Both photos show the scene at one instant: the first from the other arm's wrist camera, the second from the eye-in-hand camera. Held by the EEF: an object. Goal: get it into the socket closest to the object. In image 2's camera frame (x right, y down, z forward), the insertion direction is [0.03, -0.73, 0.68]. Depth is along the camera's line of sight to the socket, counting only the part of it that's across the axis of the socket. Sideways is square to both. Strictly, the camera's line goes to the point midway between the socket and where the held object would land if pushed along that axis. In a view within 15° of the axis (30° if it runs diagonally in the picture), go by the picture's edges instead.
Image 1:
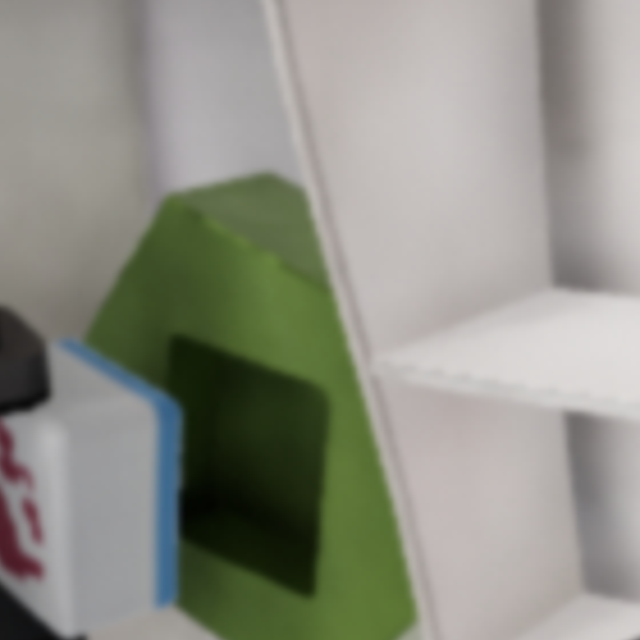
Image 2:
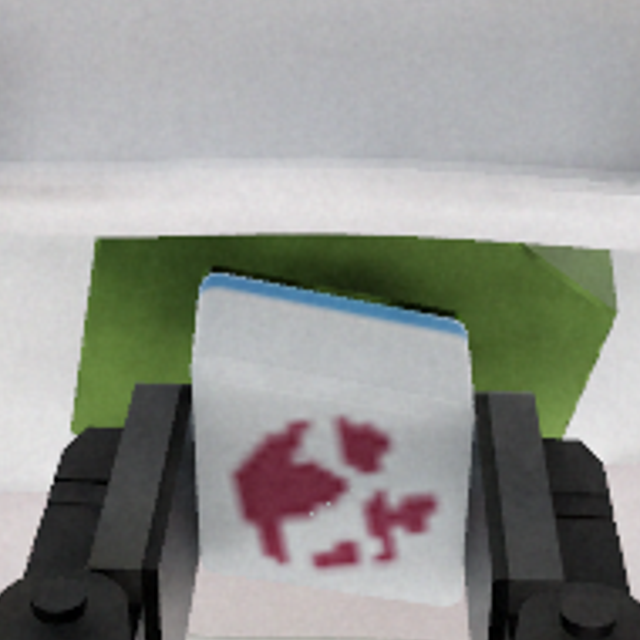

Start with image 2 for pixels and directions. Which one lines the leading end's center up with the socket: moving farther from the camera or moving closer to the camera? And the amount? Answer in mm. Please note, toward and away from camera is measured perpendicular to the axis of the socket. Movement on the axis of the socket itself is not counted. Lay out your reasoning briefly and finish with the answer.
Image 2: leading end at (333, 392), socket at (332, 378)
Image 1: leading end at (124, 466), socket at (236, 464)
Let g be the gap along the axis, d the offset away from image 2's camera, and s the offset to the right in image 2
s ≈ 0.2 mm
In image 2 it looks 1.6 mm out along the axis: 0.72 g + 0.7 d = 1.6
In image 1 it looks 14.7 mm out along the axis: 0.79 g - 0.52 d - 0.32 s = 14.7
Solving: g = 12.0 mm, d = -10.1 mm
Answer: Farther, 10.1 mm
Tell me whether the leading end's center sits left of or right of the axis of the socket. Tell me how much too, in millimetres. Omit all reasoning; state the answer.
Right, 0.2 mm
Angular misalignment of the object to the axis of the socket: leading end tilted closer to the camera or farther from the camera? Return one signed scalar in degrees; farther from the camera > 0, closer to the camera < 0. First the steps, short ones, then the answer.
Leading end at (333, 392)
10 mm back along its center line: (333, 445)
If it were straight, that would be at (331, 455)
The difference has a component of 9.1 px closer to the camera
At about 5.82 px/mm, that's 9.1 / 5.82 = 1.6 mm
Its rear end leans asin(1.6 / 10) = 9° that way, so its leading end points farther from the camera
Answer: 9
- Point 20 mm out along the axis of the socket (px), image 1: (126, 511)
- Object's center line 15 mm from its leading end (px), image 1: (29, 491)
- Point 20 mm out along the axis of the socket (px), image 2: (327, 498)
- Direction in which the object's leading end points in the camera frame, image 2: [0.00, -0.62, 0.79]
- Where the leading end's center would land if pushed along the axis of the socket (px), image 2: (336, 322)
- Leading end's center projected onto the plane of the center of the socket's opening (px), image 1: (188, 441)
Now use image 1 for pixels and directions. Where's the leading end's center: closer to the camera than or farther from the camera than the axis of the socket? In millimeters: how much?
Farther, 8.5 mm
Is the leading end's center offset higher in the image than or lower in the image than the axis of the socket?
Higher
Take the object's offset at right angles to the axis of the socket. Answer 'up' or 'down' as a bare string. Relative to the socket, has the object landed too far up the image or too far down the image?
up
